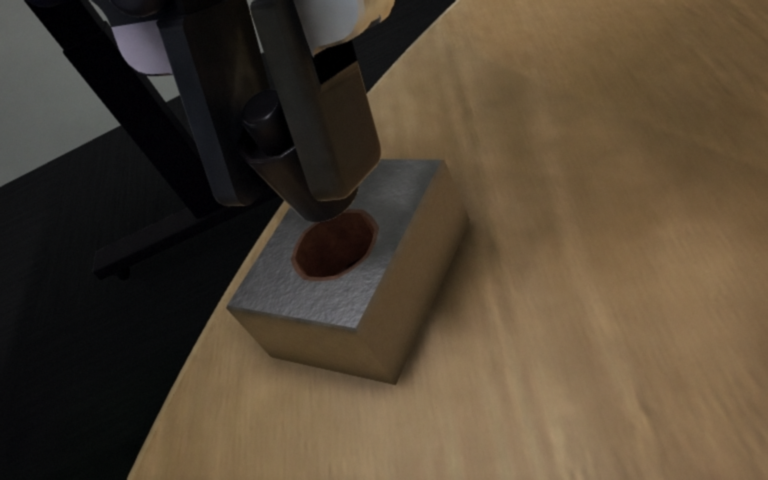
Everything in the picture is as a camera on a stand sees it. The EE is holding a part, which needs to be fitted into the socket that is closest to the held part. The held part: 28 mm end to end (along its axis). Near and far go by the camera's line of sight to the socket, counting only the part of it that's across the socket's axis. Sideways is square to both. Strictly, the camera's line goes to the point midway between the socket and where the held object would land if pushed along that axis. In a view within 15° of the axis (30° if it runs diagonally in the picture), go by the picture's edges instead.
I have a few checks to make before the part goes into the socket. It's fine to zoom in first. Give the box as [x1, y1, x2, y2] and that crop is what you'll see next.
[160, 50, 440, 330]
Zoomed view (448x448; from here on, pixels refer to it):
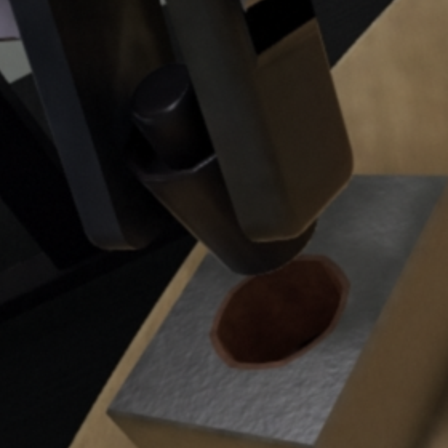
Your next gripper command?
Swing the part's top 4 deg to the right and 8 deg further from the camera, pivoting on its bottom. Shift the part 4.8 mm to the left and 2.3 mm further from the camera. Then slide it straight in.
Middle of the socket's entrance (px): (278, 310)
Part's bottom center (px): (267, 229)
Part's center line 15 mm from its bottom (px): (215, 160)
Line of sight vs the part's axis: 47 deg
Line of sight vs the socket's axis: 50 deg
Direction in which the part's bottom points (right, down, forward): [0.37, 0.53, 0.76]
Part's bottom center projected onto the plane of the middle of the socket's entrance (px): (311, 301)
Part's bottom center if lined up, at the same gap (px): (232, 239)
